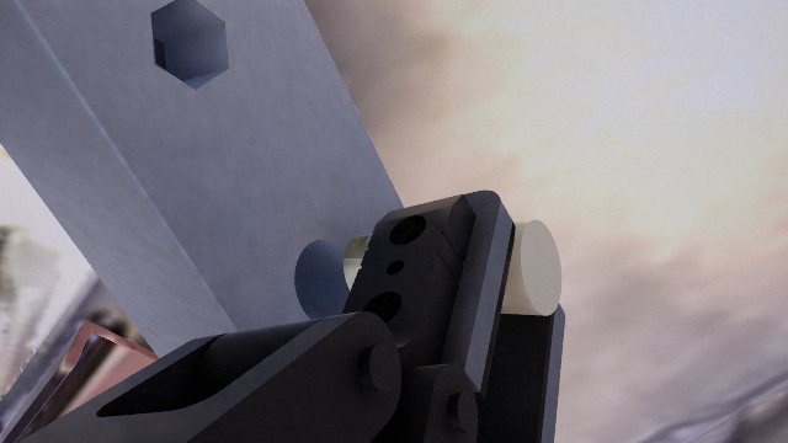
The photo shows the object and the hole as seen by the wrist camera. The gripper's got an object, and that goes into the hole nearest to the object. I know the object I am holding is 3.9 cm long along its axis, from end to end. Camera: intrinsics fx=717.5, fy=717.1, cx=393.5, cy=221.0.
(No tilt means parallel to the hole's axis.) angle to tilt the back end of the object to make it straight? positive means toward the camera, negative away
+7°
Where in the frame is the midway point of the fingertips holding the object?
(475, 287)
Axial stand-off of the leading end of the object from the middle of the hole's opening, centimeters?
1.1 cm
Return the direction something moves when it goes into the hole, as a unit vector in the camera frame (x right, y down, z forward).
[-0.72, 0.00, 0.70]
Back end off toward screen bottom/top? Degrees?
Toward screen top, 4°
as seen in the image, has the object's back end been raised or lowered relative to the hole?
it's been raised.
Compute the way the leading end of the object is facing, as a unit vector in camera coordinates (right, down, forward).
[-0.80, 0.05, 0.60]
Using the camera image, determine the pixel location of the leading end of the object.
(366, 271)
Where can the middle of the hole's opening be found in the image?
(329, 284)
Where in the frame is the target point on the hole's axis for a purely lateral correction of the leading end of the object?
(364, 287)
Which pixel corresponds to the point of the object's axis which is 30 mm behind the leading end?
(496, 269)
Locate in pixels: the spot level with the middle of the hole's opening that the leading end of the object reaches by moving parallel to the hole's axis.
(330, 268)
